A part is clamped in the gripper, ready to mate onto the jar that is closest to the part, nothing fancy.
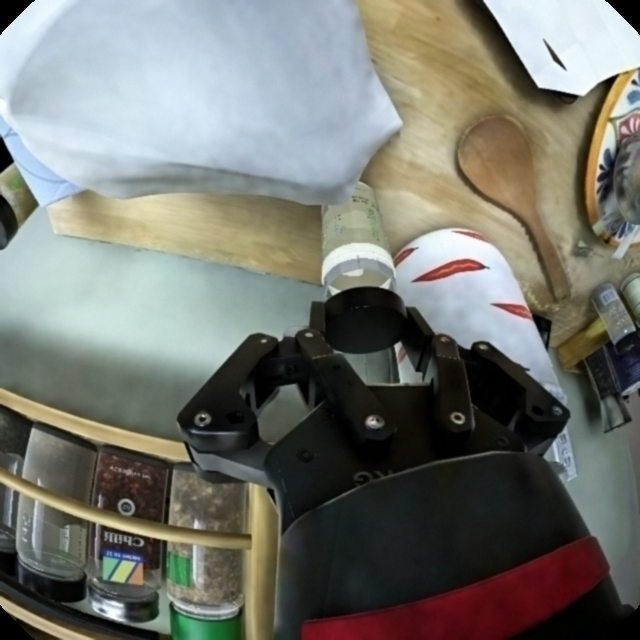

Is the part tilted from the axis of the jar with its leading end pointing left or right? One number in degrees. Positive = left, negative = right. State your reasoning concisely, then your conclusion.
Leading end at (362, 314)
10 mm back along its center line: (364, 328)
If it were straight, that would be at (364, 328)
The difference has a component of 0.2 px right
At about 1.77 px/mm, that's 0.2 / 1.77 = 0.1 mm
Its back end leans asin(0.1 / 10) = 1° that way, so its leading end points left
So: 1
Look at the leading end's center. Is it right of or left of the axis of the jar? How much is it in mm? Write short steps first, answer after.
Leading end at (362, 314), jar at (360, 293)
Gap along the axis ≈ 14.5 mm
Pushed straight on, it lands at (360, 295)
Its miss has a component of 0.4 px left
Scale that way ≈ 1.64 px/mm
Offset = 0.4 / 1.64 = 0.2 mm
So: 0.2 mm left
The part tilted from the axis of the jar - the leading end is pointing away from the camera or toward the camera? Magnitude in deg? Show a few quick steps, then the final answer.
Leading end at (362, 314)
10 mm back along its center line: (364, 328)
If it were straight, that would be at (364, 328)
The difference has a component of 0.0 px away from the camera
At about 0.96 px/mm, that's 0.0 / 0.96 = 0.0 mm
Its back end leans asin(0.0 / 10) = 0° that way
So: 0 deg
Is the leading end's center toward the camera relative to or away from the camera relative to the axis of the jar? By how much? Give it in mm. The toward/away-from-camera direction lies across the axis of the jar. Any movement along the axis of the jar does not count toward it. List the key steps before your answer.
Leading end at (362, 314), jar at (360, 293)
Gap along the axis ≈ 14.5 mm
Pushed straight on, it lands at (360, 295)
Its miss has a component of 2.0 px away from the camera
Scale that way ≈ 1.05 px/mm
Offset = 2.0 / 1.05 = 1.9 mm
So: 1.9 mm away
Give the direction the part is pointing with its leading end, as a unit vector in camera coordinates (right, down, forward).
[-0.01, -0.82, 0.57]
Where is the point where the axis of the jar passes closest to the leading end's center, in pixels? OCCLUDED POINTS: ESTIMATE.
(362, 312)
